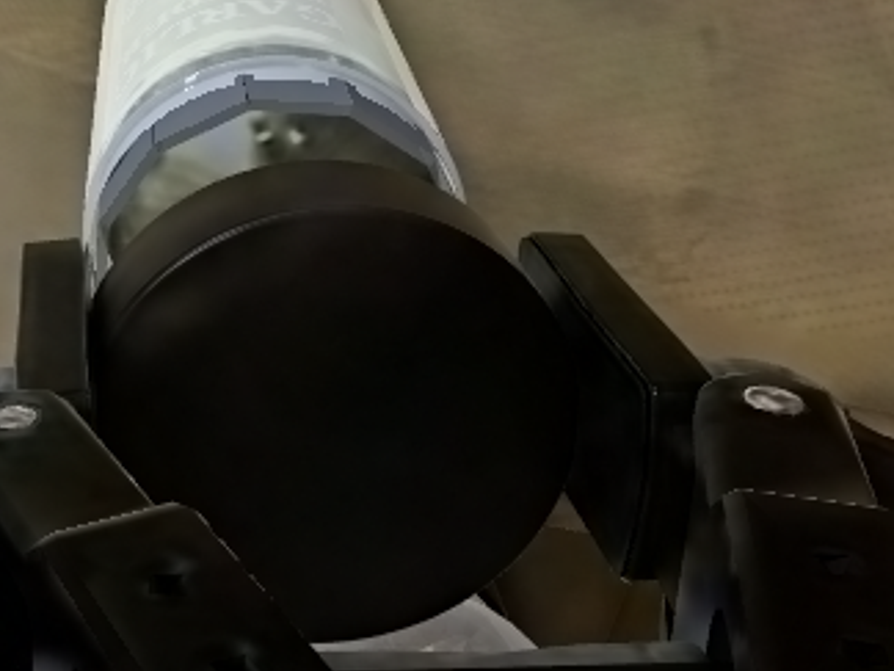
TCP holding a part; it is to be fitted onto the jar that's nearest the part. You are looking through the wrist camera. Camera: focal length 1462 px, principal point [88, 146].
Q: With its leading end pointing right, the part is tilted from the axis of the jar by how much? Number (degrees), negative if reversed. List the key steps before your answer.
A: Leading end at [309, 375]
10 mm back along its center line: [327, 422]
If it were straight, that would be at [320, 423]
The difference has a component of 6.5 px right
At about 9.67 px/mm, that's 6.5 / 9.67 = 0.7 mm
Its rear end leans asin(0.7 / 10) = 4° that way, so its leading end points left
Answer: -4

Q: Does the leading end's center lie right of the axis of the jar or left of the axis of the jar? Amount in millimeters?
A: Right, 0.4 mm

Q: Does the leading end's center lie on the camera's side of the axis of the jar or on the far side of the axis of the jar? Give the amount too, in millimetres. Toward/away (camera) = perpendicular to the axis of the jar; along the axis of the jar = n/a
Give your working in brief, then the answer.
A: Leading end at [309, 375], jar at [283, 280]
Gap along the axis ≈ 15.6 mm
Pushed straight on, it lands at [294, 310]
Its miss has a component of 32.3 px away from the camera
Scale that way ≈ 7.48 px/mm
Offset = 32.3 / 7.48 = 4.3 mm
Answer: Far side, 4.3 mm
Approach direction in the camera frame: [0.03, -0.35, 0.94]
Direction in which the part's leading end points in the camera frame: [-0.04, -0.34, 0.94]
